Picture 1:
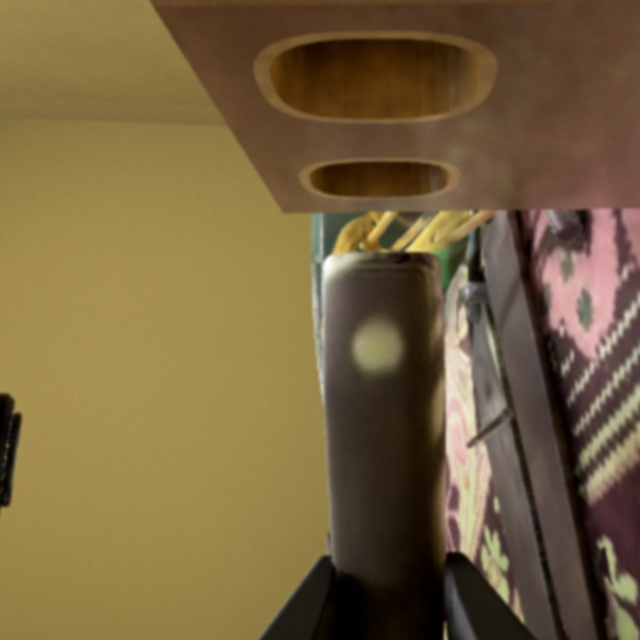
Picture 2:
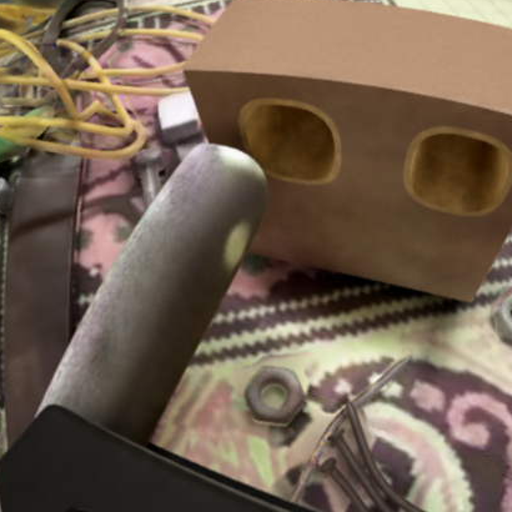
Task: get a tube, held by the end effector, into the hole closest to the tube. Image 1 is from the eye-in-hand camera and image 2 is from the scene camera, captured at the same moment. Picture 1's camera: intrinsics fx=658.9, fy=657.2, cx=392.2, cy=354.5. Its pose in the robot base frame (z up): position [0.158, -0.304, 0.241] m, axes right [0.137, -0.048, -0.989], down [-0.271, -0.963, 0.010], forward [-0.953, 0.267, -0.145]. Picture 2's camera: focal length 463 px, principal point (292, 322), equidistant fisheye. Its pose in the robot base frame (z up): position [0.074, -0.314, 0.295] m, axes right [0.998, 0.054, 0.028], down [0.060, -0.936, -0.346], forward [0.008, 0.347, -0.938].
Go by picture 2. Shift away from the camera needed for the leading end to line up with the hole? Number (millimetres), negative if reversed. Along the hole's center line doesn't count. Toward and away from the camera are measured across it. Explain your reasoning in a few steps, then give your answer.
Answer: Picture 2: leading end at (234, 175), hole at (290, 144)
Picture 1: leading end at (381, 254), hole at (380, 181)
Let g be the gap along the axis, d the offset away from picture 2's camera, and s the offset to the right in picture 2
s ≈ -7.3 mm
In picture 2 it looks 9.0 mm out along the axis: 0.76 g + 0.65 d + 0.03 s = 9.0
In picture 1 it looks 0.1 mm across the axis (right is positive): 0.91 d + 0.4 s = 0.1
Solving: g = 9.3 mm, d = 3.3 mm
So: -3.3
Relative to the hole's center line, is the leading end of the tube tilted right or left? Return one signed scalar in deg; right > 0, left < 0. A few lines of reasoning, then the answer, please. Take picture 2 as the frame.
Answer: Leading end at (234, 175)
30 mm back along its center line: (152, 315)
If it were straight, that would be at (170, 320)
The difference has a component of 19.3 px left
At about 6.14 px/mm, that's 19.3 / 6.14 = 3.1 mm
Its tail end leans asin(3.1 / 30) = 6° that way, so its leading end points right
So: 6
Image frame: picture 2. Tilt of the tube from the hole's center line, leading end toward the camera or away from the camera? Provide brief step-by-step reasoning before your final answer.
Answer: If it were straight, the tube would be seen about 56° from end-on
It's seen about 59° from end-on
Its tail end leans 59 - 56 = 3° away from the camera, so its leading end points toward the camera
So: Toward
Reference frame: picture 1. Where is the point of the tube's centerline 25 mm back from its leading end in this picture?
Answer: (385, 409)
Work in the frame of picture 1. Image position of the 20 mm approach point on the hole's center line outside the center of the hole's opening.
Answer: (381, 316)
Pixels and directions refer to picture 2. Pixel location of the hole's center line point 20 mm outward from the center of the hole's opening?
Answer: (256, 228)
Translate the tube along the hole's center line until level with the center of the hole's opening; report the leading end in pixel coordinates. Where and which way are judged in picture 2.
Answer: (250, 139)
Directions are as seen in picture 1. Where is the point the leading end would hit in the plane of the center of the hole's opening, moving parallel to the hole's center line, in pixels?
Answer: (380, 196)
